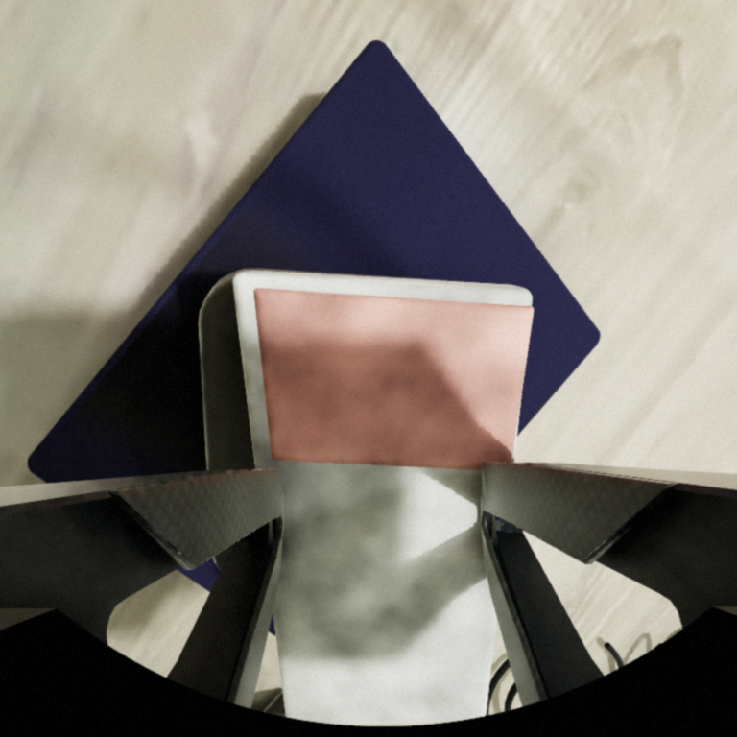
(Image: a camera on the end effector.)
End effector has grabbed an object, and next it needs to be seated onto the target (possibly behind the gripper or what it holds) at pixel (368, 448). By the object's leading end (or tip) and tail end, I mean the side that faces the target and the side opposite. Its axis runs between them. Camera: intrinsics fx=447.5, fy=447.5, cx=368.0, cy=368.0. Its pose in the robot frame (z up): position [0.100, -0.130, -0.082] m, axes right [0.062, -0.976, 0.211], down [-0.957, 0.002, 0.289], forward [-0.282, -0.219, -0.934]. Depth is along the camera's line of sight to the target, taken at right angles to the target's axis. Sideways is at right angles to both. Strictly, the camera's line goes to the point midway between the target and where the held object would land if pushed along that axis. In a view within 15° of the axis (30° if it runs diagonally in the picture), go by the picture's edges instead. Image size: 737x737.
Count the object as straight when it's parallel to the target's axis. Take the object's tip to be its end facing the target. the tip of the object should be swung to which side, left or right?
left
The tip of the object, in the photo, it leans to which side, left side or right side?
right
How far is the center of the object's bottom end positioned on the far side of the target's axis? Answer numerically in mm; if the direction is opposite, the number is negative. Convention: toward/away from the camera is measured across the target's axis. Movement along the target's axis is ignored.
-0.3
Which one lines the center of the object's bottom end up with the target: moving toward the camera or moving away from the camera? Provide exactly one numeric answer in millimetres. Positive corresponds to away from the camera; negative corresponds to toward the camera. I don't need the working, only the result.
0.3
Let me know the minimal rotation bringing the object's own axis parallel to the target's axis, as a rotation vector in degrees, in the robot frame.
[14, -2, 0]
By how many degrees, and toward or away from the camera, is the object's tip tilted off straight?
7 degrees, away from the camera.
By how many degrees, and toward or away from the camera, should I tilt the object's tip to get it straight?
7 degrees, toward the camera.
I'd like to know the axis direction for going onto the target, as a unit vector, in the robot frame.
[0.00, 0.00, -1.00]
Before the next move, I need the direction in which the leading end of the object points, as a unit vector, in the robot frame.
[-0.03, -0.23, -0.97]
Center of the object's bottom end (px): (390, 504)
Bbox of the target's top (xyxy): [203, 281, 527, 594]
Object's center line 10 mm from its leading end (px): (391, 533)
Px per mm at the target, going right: 3.8
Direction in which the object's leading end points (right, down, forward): [0.02, -0.26, 0.97]
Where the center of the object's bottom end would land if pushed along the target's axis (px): (365, 448)
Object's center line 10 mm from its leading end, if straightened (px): (403, 534)
